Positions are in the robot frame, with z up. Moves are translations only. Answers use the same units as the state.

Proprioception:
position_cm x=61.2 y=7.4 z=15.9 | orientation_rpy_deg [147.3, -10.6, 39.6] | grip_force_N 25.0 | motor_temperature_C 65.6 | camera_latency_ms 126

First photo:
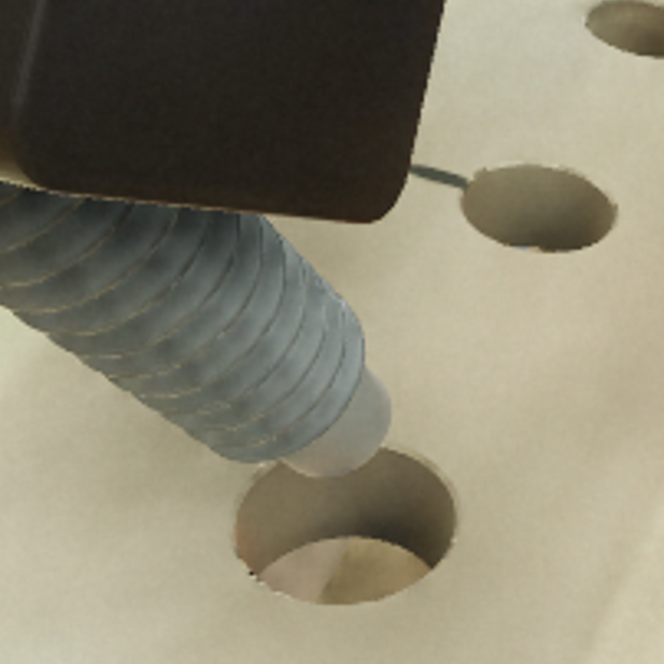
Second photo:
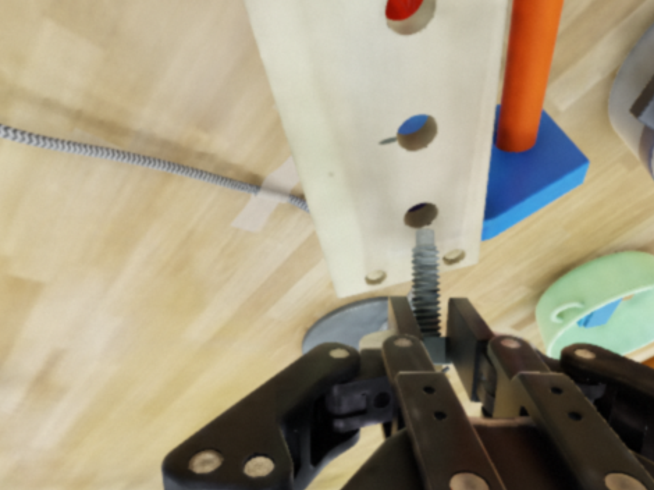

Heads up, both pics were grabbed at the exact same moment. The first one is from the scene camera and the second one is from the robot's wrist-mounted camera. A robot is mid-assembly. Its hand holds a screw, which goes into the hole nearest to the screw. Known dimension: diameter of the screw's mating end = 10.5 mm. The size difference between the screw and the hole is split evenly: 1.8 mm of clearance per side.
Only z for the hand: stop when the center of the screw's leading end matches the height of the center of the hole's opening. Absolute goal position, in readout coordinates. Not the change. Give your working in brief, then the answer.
Now at x=61.2 y=7.4 z=15.9
Move by x=0.0 y=0.0 z=-0.8
x: 61.2 + 0.0 = 61.2
y: 7.4 + 0.0 = 7.4
z: 15.9 - 0.8 = 15.1
Final answer: x=61.2 y=7.4 z=15.1
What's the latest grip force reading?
25.0 N
